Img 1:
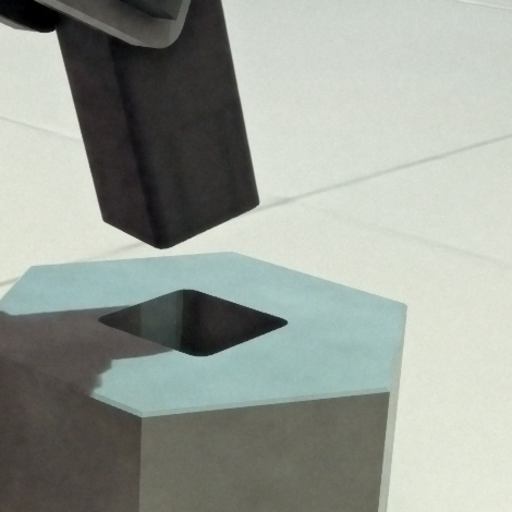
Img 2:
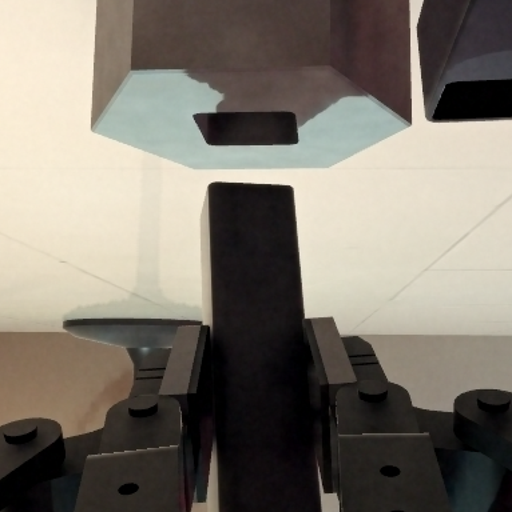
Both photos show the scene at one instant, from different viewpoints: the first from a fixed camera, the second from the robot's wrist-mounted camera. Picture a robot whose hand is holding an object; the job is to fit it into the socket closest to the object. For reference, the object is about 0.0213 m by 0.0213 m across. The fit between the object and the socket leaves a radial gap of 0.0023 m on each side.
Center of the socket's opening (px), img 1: (193, 321)
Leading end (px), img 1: (180, 212)
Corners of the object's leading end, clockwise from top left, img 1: (98, 220), (197, 175), (265, 204), (161, 252)
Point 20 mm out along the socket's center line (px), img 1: (198, 213)
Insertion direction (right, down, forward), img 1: [-0.03, 0.91, 0.41]
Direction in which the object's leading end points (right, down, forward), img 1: [0.20, 0.84, 0.51]
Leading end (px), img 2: (245, 203)
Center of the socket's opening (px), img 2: (248, 129)
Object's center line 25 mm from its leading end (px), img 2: (250, 295)
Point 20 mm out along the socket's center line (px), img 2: (247, 203)
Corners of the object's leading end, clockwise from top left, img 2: (208, 180), (295, 184), (277, 224), (198, 221)
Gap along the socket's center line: 21.2 mm
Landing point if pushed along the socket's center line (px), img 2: (246, 123)
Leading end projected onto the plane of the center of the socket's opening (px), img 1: (176, 327)
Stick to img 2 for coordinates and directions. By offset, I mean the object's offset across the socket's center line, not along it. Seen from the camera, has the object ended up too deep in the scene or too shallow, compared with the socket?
Too shallow
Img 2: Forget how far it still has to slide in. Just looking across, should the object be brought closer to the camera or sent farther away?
farther away
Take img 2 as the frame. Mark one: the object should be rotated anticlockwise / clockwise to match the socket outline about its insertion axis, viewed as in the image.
anticlockwise
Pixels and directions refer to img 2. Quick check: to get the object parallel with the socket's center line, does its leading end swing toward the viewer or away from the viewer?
Toward
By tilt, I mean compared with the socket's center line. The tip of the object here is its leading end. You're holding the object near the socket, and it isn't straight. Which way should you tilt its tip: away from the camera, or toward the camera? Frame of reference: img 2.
toward
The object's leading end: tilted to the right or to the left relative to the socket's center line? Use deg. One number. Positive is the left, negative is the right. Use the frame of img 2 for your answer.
4
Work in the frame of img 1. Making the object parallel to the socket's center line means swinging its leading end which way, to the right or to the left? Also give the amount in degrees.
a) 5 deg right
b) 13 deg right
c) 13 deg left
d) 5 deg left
c
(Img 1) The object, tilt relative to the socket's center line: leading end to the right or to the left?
Right
